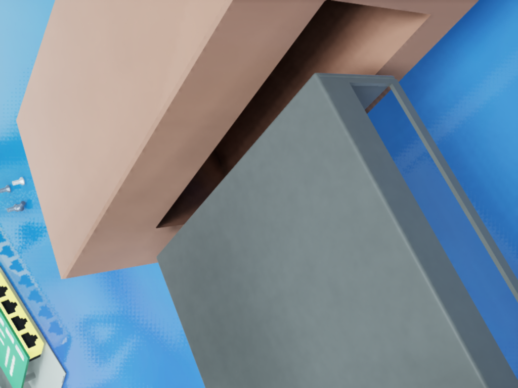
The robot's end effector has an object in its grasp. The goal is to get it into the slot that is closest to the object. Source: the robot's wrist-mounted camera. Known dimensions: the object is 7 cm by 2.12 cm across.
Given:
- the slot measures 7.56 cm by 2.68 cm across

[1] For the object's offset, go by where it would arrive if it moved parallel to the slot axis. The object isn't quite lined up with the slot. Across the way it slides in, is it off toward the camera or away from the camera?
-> away
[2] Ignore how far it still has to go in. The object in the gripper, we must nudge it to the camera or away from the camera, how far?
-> To the camera, 4 mm.
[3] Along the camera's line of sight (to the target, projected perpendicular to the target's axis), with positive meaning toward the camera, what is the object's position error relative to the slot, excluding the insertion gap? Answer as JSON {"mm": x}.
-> {"mm": -4}
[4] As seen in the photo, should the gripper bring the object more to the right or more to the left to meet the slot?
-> It should bring it more to the right.
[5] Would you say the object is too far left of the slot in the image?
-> Yes
